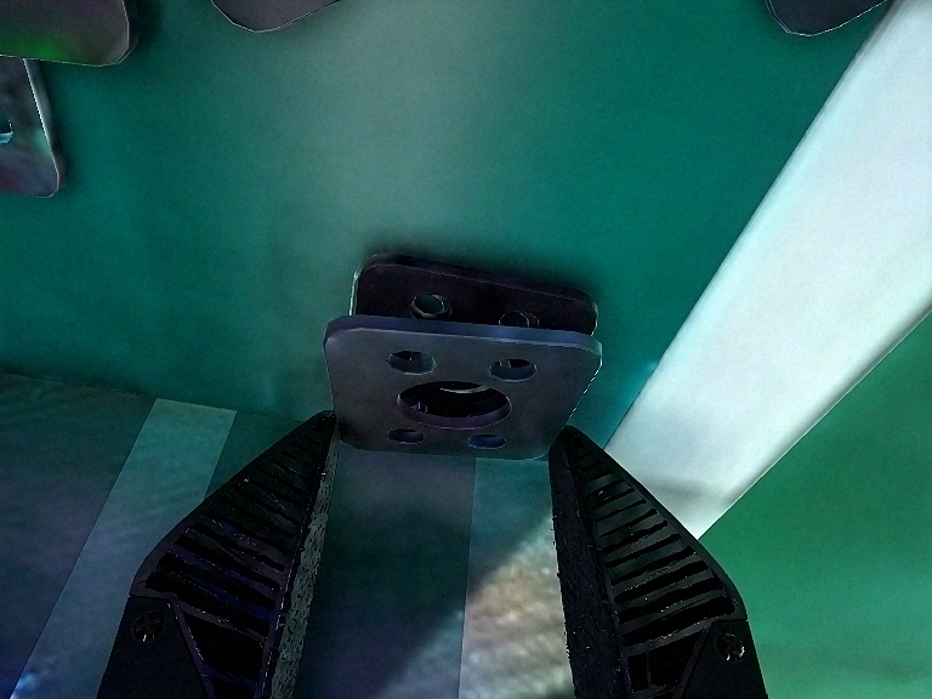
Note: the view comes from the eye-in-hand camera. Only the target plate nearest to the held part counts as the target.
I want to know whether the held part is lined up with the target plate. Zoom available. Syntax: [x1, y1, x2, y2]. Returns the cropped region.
[210, 130, 760, 680]
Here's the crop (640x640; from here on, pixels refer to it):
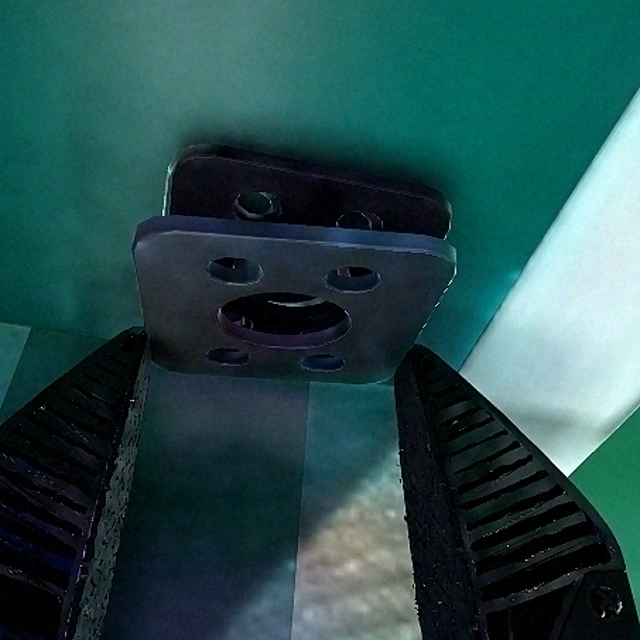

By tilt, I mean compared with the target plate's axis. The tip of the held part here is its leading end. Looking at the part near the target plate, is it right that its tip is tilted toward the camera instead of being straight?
Yes

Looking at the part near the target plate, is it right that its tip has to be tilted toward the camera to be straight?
No

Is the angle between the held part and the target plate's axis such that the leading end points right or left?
Left

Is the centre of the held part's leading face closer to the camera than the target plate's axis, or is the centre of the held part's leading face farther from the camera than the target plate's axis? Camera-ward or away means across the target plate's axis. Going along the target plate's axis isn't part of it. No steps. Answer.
Closer

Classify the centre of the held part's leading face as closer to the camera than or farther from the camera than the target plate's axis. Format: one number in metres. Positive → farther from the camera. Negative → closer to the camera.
-0.0071

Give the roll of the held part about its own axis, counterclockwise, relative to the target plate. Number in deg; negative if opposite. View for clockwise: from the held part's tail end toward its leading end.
4

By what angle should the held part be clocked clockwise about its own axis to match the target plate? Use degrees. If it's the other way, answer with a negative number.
4

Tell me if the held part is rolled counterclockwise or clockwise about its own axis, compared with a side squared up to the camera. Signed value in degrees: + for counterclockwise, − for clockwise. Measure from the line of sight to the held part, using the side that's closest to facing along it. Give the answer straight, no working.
-4

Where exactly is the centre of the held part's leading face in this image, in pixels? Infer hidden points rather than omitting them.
(284, 308)

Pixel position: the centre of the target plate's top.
(290, 281)

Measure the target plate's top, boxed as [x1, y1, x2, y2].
[154, 145, 465, 380]

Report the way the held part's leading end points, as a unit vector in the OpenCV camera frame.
[0.03, -0.87, 0.50]

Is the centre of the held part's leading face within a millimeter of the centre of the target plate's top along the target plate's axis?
No

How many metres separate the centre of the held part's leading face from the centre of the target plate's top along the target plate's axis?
0.0126 m

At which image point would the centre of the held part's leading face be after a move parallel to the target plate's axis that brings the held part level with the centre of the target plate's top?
(289, 257)

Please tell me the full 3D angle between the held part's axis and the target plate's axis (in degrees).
13
